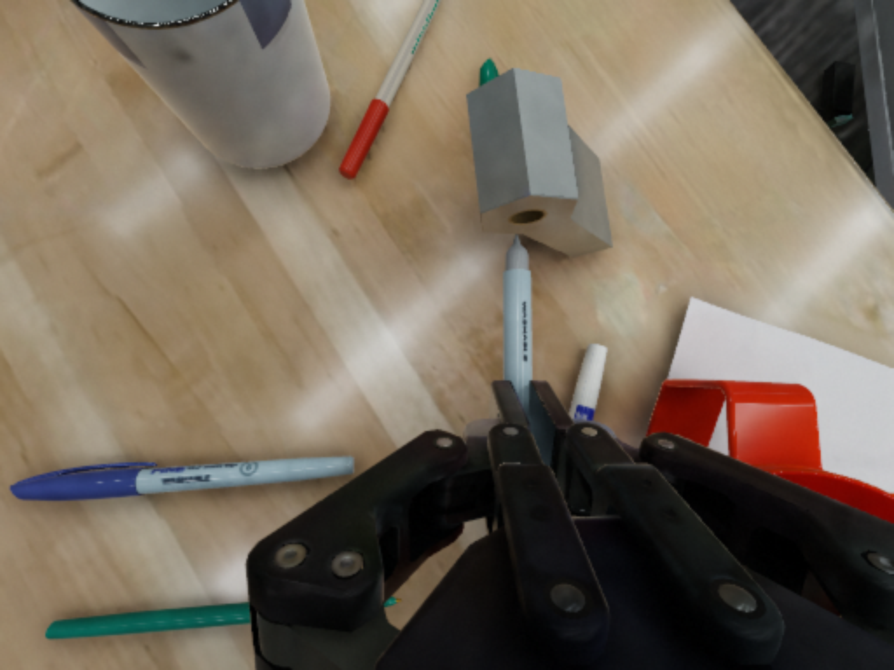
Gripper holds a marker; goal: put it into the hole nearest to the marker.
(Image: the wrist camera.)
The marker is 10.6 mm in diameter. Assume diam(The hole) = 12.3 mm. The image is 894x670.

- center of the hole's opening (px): [527, 217]
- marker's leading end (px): [516, 234]
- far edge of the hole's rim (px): [527, 222]
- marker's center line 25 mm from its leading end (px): [516, 299]
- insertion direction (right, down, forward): [-0.10, -0.99, 0.13]
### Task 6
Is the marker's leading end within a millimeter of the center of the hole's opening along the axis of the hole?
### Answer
no
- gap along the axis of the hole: 4 mm
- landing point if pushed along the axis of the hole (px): [515, 224]
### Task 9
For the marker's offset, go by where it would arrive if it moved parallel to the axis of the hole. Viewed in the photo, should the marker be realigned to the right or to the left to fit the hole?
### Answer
Right
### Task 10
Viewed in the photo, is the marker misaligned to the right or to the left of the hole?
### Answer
Left
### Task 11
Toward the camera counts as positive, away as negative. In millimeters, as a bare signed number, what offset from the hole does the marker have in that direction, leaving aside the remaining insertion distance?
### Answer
-6
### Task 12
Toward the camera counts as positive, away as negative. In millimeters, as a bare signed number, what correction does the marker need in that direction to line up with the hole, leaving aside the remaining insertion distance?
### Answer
6
